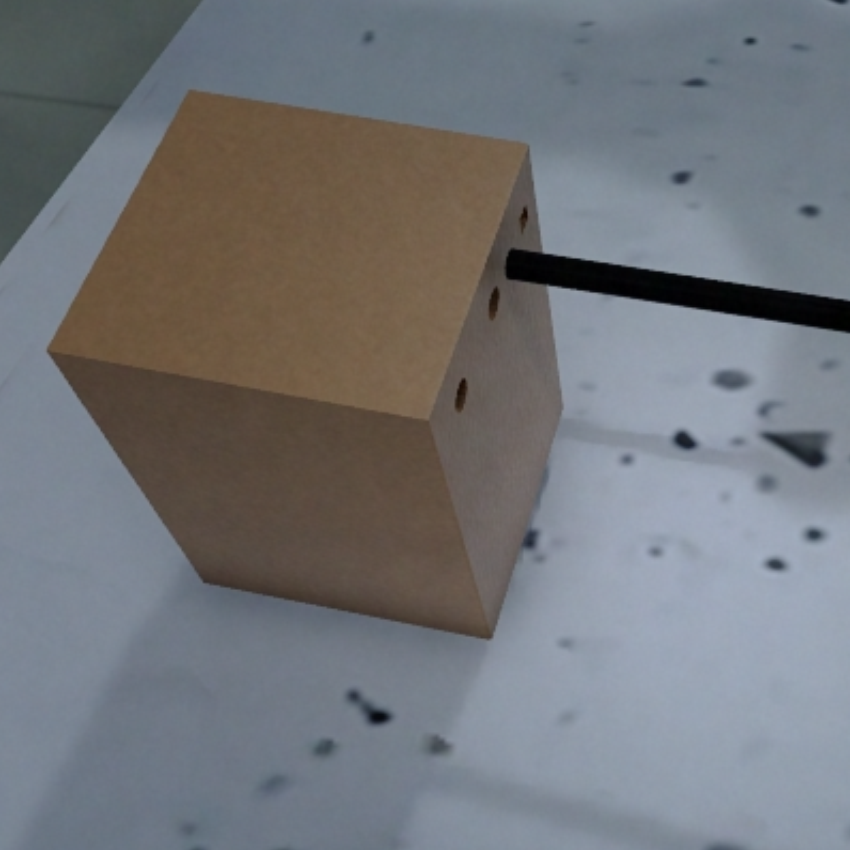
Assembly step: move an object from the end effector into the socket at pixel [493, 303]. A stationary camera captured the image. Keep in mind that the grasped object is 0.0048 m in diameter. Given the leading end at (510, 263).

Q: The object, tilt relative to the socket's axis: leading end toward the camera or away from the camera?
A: Away
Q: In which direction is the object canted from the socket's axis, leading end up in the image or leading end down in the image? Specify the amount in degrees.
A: Down, 1°
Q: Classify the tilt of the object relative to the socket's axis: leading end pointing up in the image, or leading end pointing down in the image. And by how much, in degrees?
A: Down, 1°
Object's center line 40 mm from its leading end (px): (763, 303)
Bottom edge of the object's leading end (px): (508, 279)
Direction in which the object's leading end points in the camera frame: [-0.97, -0.18, 0.17]
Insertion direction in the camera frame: [-0.98, -0.18, 0.11]
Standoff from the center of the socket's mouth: 2.1 mm
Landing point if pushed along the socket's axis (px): (497, 261)
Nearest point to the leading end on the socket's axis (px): (506, 306)
